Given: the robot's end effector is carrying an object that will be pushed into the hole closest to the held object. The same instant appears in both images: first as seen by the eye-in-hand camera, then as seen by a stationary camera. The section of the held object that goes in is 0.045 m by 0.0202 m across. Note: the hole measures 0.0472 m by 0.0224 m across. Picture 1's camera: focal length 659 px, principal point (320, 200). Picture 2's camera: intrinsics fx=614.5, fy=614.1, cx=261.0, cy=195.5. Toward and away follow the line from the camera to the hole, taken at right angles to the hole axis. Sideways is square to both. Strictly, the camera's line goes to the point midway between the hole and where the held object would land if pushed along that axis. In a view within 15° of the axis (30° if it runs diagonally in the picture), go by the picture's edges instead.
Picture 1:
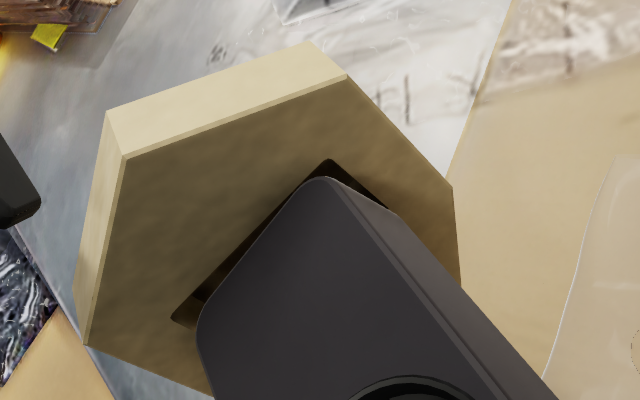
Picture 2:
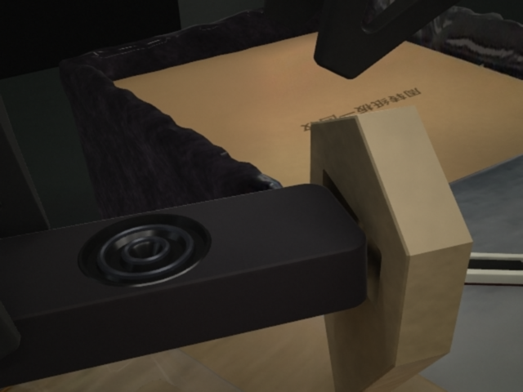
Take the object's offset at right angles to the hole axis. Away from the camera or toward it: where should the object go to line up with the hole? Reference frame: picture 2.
Away from it
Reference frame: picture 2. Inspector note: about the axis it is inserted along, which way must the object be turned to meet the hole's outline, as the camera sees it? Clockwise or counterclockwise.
clockwise
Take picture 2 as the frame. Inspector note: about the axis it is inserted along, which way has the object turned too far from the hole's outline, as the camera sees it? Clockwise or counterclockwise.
counterclockwise
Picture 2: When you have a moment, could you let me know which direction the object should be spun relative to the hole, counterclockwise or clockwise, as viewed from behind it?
Clockwise
